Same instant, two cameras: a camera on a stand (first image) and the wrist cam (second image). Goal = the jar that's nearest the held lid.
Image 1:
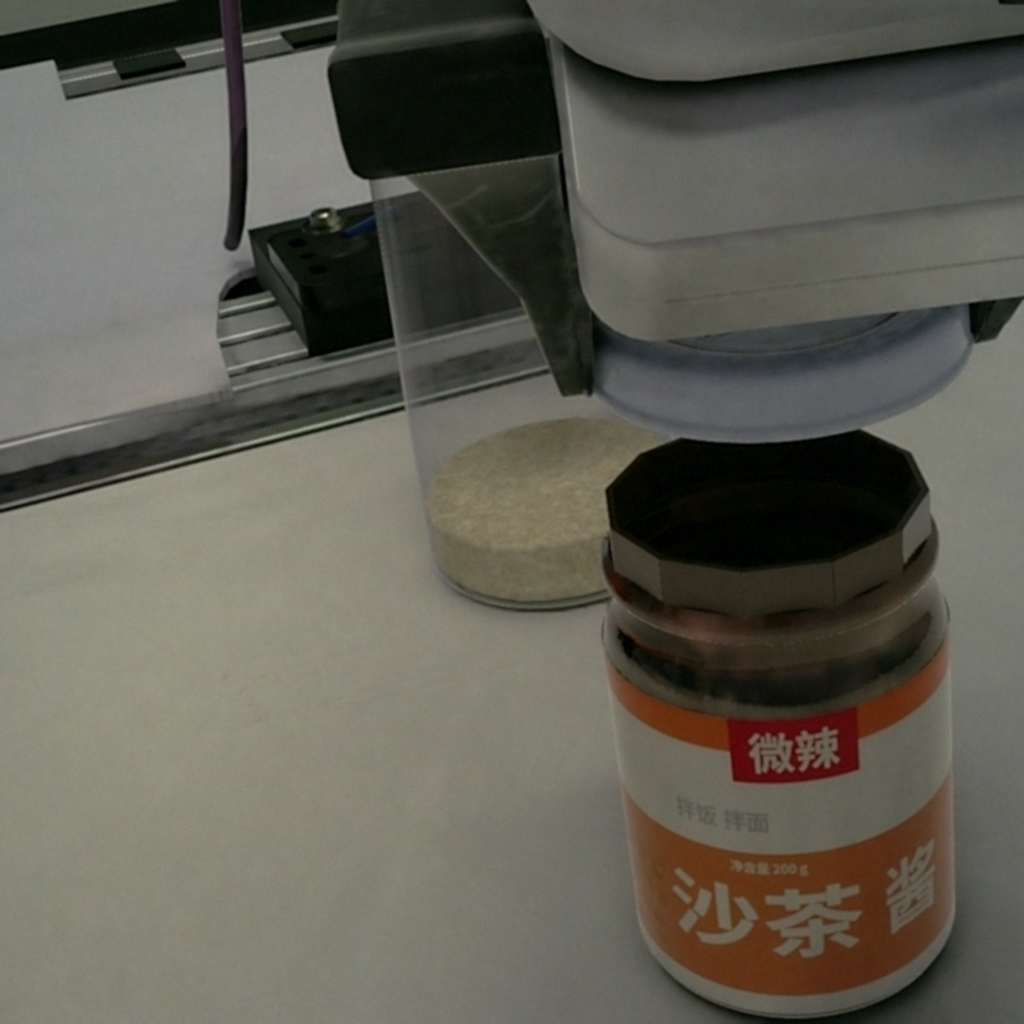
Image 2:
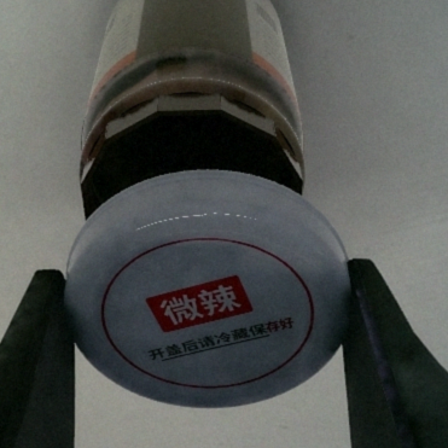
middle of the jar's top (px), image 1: x=763, y=489
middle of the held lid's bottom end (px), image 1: x=776, y=353
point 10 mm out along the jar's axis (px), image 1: x=759, y=437
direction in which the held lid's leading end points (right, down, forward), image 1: [0.14, 0.86, 0.49]
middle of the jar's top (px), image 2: x=191, y=207
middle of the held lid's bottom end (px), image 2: x=206, y=284
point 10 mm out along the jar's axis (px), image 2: x=191, y=231
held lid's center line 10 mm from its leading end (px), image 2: x=206, y=316
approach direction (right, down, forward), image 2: [0.03, -0.61, 0.79]
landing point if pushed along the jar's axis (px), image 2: x=205, y=215
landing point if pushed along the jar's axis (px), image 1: x=785, y=493

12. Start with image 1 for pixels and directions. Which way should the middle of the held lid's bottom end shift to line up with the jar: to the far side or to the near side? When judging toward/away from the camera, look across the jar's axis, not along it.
far side

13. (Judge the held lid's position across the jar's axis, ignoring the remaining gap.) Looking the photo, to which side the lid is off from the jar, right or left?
Right

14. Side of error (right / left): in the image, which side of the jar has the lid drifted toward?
Right

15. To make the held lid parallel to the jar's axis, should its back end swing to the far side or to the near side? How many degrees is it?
far side, 1°

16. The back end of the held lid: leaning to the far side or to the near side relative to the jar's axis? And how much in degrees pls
near side, 1°

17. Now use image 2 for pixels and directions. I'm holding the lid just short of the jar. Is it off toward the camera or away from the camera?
It's off away from the camera.

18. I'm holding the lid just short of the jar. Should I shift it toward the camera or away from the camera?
I should shift it toward the camera.

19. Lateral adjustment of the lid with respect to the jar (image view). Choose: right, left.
Left
